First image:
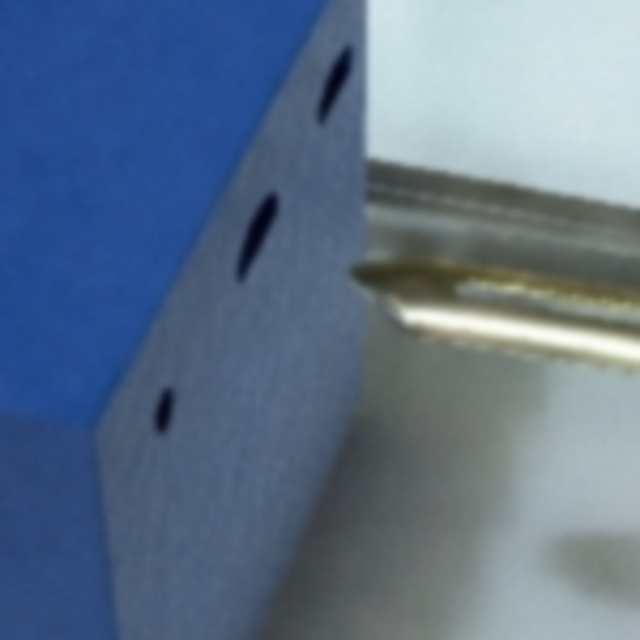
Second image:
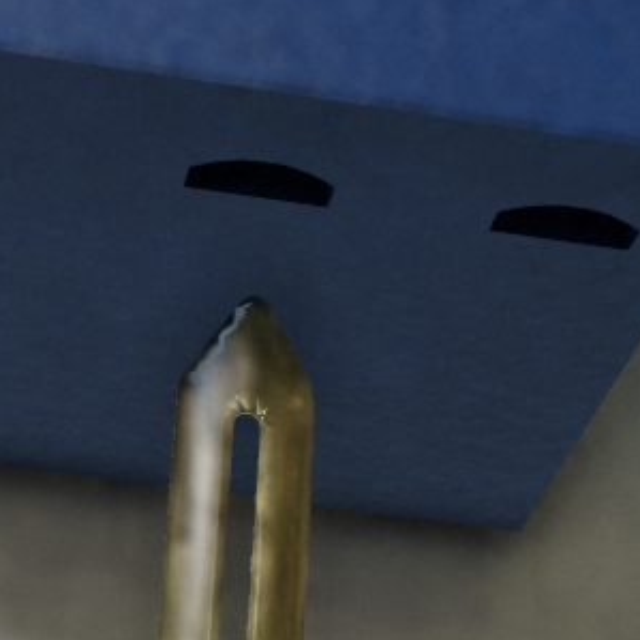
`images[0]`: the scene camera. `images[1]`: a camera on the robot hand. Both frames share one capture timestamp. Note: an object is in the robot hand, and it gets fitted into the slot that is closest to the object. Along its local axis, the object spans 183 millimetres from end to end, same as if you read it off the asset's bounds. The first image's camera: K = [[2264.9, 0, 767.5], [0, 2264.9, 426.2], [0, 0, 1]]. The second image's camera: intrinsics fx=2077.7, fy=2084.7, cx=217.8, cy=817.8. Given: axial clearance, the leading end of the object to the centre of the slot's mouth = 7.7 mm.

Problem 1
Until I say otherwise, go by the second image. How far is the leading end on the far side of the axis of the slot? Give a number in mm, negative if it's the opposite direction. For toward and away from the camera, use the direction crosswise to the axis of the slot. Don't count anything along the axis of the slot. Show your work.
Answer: The second image: leading end at (255, 298), slot at (260, 179)
The first image: leading end at (348, 270), slot at (257, 232)
Let g be the gap along the axis, d the offset away from the second image's camera, and s the offset to the right in the second image
s ≈ 0.3 mm
In the second image it looks 8.0 mm out along the axis: 0.82 g + 0.57 d = 8.0
In the first image it looks 1.6 mm across the axis (down is positive): 0.66 d - 0.75 s = 1.6
Solving: g = 7.8 mm, d = 2.8 mm
Answer: +2.8
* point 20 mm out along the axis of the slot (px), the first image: (488, 280)
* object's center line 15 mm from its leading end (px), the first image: (520, 305)
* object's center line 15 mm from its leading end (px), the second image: (241, 489)
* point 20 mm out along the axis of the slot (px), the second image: (240, 434)
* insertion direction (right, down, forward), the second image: [0.07, -0.95, 0.30]
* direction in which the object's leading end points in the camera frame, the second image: [0.07, -0.95, 0.31]
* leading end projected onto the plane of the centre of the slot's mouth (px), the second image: (263, 203)
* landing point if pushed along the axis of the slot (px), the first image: (260, 252)
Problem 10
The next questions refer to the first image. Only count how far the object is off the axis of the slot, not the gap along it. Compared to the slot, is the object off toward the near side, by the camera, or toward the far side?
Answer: Toward the far side, 2.3 mm.
